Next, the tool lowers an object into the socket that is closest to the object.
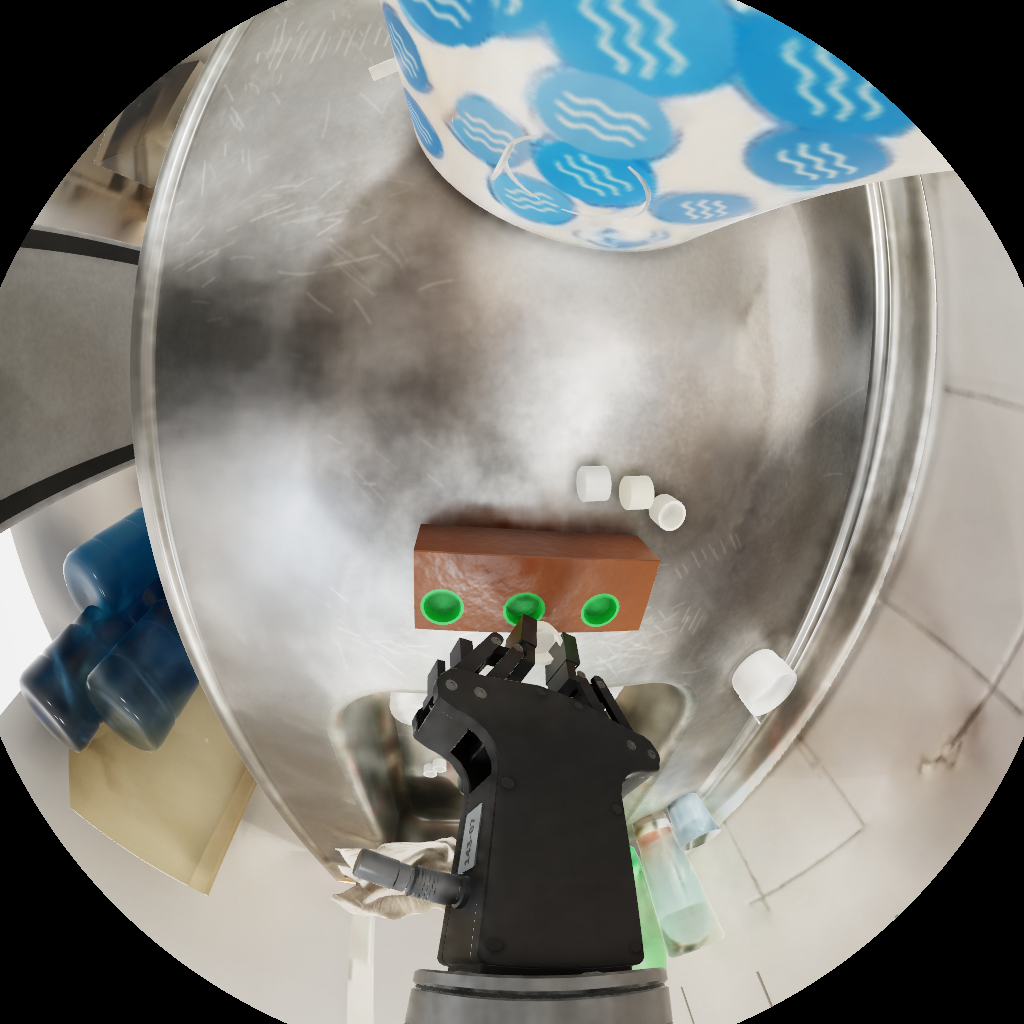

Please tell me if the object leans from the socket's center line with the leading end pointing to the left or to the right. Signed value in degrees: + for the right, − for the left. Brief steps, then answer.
Leading end at (538, 638)
10 mm back along its center line: (542, 644)
If it were straight, that would be at (541, 651)
The difference has a component of 2.2 px to the right
At about 2.11 px/mm, that's 2.2 / 2.11 = 1.0 mm
Its back end leans asin(1.0 / 10) = 6° that way, so its leading end points to the left
=> -6
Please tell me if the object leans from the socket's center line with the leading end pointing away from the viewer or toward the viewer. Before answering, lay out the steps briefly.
Leading end at (538, 638)
10 mm back along its center line: (542, 644)
If it were straight, that would be at (541, 651)
The difference has a component of 5.6 px toward the viewer
At about 1.53 px/mm, that's 5.6 / 1.53 = 3.7 mm
Its back end leans asin(3.7 / 10) = 22° that way, so its leading end points away from the viewer
=> away
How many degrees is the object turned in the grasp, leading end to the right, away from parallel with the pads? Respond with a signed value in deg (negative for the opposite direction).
0
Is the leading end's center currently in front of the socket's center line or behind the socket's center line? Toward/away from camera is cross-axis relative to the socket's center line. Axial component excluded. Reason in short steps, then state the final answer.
Leading end at (538, 638), socket at (524, 610)
Gap along the axis ≈ 17.4 mm
Pushed straight in, it lands at (532, 618)
Its miss has a component of 9.4 px away from the viewer
Scale that way ≈ 1.49 px/mm
Offset = 9.4 / 1.49 = 6.3 mm
=> behind
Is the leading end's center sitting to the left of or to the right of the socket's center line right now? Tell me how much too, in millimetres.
3.3 mm right
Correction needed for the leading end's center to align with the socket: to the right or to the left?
left
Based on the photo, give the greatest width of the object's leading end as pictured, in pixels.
37
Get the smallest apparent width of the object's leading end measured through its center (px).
34
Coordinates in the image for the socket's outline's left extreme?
(506, 615)
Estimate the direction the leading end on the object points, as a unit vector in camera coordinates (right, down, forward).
[-0.12, 0.03, 0.99]
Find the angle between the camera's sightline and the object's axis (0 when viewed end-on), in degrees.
20
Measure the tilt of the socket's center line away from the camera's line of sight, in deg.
36
